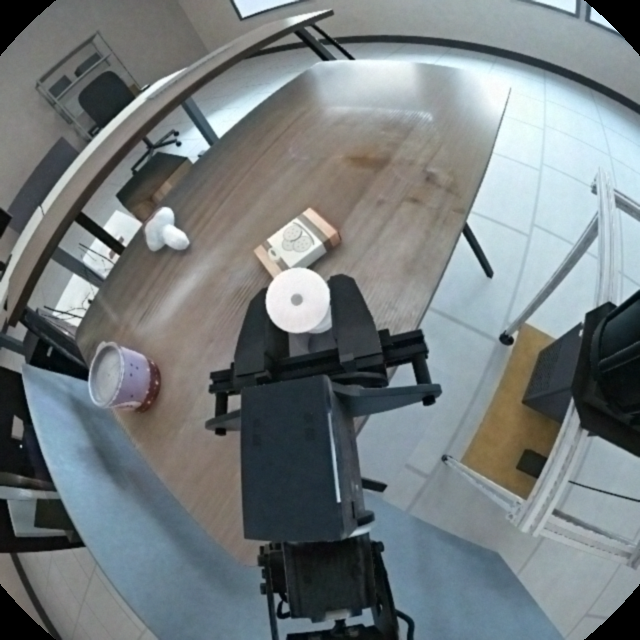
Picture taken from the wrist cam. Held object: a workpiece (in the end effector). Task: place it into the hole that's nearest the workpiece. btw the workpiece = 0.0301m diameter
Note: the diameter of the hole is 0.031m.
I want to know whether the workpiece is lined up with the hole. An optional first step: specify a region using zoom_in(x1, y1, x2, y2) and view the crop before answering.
zoom_in(220, 200, 380, 360)
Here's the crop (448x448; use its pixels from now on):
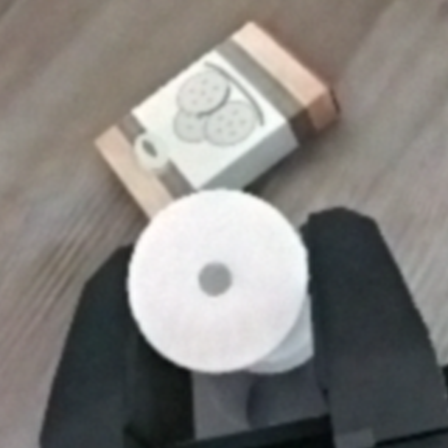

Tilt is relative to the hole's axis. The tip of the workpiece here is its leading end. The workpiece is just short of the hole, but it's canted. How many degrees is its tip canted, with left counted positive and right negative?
+6°

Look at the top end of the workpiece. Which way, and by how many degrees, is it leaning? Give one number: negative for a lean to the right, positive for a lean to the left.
-6°

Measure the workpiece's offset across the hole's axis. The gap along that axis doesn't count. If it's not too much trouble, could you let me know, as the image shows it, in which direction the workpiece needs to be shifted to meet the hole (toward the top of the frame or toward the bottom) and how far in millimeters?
Toward the bottom of the frame, 10.8 mm

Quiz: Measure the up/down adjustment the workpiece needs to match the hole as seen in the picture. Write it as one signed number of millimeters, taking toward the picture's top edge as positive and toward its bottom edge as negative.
-10.8 mm

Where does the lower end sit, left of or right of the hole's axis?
right

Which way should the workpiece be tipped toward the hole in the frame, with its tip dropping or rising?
dropping
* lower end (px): [267, 304]
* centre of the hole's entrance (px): [270, 366]
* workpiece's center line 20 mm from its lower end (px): [249, 296]
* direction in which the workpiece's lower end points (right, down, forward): [0.16, 0.04, 0.99]
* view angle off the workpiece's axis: 11°
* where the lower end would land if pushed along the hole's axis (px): [279, 322]
